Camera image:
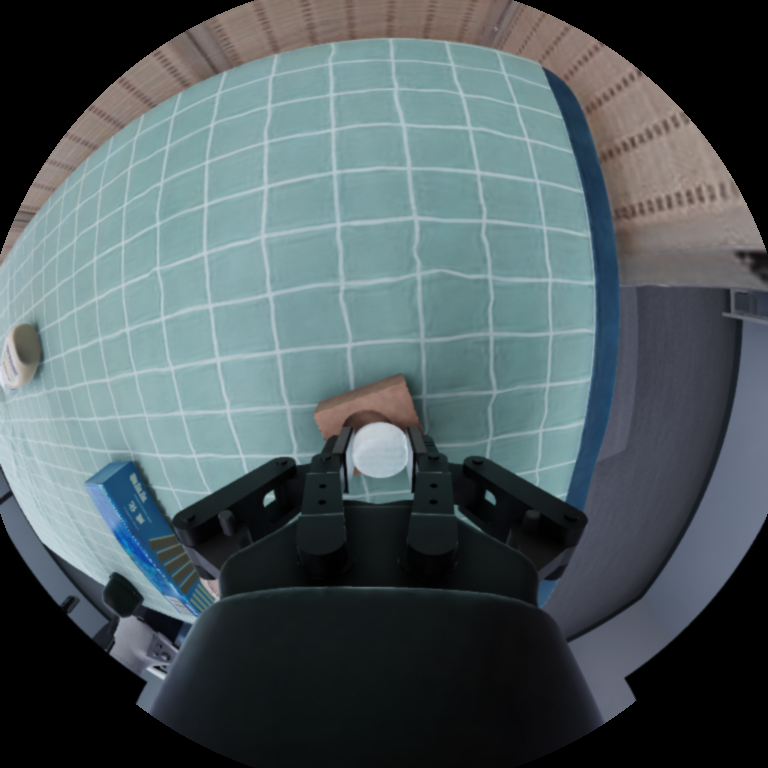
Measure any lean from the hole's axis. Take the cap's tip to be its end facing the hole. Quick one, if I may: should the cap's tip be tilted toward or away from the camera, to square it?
Away
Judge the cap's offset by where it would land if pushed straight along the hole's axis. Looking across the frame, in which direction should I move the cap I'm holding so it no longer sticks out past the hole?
To the left.
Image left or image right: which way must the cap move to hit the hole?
Image left
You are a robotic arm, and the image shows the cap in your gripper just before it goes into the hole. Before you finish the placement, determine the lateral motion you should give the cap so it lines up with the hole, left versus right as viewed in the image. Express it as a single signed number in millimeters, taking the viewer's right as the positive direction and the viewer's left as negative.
-7.1 mm
